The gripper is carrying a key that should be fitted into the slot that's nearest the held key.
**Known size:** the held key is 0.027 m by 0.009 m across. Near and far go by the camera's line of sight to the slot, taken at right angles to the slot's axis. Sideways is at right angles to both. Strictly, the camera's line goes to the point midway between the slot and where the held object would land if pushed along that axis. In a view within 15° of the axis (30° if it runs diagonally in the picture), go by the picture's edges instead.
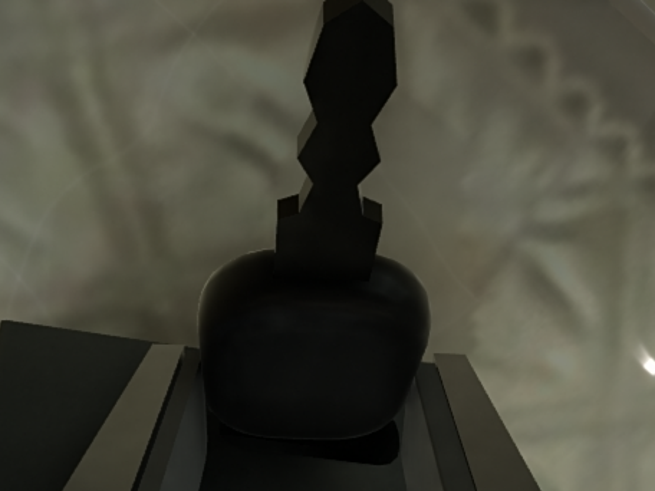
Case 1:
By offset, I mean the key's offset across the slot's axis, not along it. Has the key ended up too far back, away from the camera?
No
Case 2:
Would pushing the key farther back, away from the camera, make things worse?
No
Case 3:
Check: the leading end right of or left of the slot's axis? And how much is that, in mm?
left, 2.1 mm
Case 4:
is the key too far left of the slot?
yes
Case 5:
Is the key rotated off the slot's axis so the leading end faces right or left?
right
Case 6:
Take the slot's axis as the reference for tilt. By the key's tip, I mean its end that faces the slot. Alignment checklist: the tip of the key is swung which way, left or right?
right
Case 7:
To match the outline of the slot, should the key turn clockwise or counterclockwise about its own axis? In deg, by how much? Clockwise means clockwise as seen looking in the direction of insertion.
clockwise, 1 deg
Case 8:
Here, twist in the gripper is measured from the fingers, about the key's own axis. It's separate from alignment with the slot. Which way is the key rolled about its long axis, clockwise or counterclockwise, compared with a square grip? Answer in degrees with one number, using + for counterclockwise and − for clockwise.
1
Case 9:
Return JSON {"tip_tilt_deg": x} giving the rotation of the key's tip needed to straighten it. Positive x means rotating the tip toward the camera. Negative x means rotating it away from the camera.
{"tip_tilt_deg": 9}
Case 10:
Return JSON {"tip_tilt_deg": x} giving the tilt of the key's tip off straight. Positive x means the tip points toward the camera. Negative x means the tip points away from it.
{"tip_tilt_deg": -9}
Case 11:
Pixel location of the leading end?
(299, 418)
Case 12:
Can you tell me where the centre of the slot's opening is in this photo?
(310, 427)
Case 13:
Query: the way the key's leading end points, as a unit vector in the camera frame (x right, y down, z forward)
[-0.04, 0.44, 0.90]
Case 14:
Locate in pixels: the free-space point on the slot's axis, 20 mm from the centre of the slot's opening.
(351, 351)
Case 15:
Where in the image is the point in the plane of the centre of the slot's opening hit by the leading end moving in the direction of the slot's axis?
(295, 426)
